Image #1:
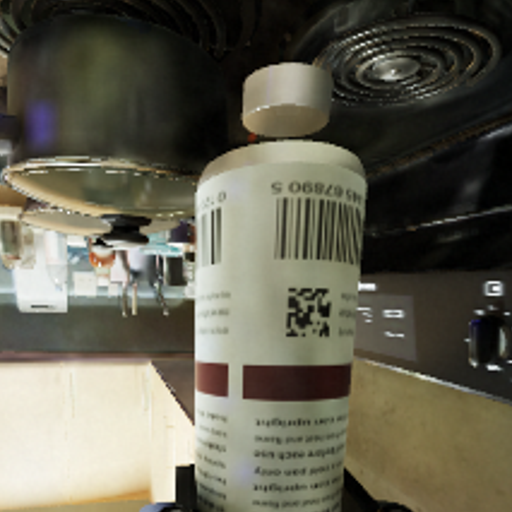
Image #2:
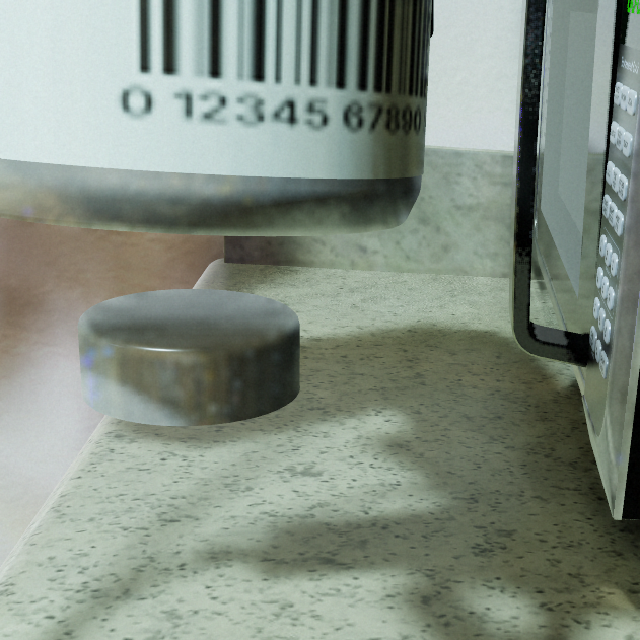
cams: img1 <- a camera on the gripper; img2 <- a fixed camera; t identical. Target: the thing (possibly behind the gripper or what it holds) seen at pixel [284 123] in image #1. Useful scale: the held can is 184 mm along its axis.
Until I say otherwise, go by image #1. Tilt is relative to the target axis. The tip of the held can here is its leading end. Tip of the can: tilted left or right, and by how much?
Left by 2°

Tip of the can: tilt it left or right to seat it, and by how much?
Right by 2°

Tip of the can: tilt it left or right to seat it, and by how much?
Right by 2°

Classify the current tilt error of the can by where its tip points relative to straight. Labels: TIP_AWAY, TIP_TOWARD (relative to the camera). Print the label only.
TIP_AWAY

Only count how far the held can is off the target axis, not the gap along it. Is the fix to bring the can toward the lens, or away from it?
Toward the lens, 2.6 mm.

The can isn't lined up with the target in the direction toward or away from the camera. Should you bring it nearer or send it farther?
Nearer
